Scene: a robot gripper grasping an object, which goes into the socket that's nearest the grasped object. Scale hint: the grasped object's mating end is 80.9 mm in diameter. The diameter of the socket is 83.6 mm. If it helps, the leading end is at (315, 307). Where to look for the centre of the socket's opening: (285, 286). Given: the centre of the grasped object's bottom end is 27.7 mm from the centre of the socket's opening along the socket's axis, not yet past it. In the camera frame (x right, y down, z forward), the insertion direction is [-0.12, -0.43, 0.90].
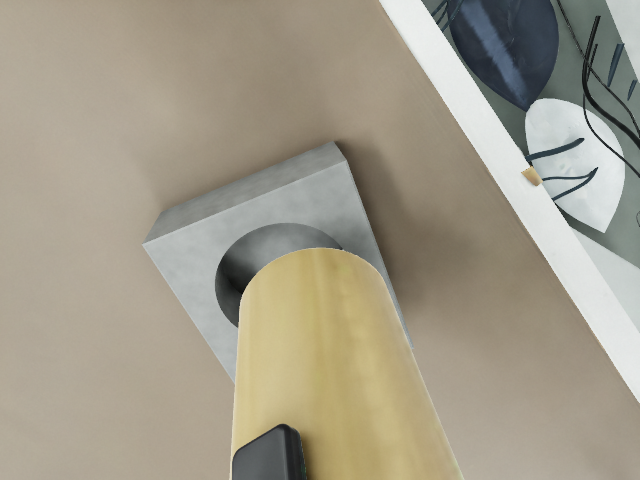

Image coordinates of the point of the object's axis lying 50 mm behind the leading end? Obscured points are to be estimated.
(327, 381)

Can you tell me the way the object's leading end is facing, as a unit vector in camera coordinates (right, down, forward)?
[-0.12, -0.53, 0.84]

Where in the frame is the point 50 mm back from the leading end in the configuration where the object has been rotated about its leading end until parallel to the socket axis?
(328, 372)

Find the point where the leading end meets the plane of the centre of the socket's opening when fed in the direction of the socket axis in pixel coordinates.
(310, 281)

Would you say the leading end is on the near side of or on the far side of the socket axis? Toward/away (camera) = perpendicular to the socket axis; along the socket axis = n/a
Near side

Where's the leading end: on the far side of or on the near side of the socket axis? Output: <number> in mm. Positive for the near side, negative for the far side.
1.3

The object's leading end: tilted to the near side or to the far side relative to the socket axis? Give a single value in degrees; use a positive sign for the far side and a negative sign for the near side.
-7

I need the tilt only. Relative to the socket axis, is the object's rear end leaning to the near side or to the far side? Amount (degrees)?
Far side, 7°

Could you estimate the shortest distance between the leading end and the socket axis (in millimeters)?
15.2 mm
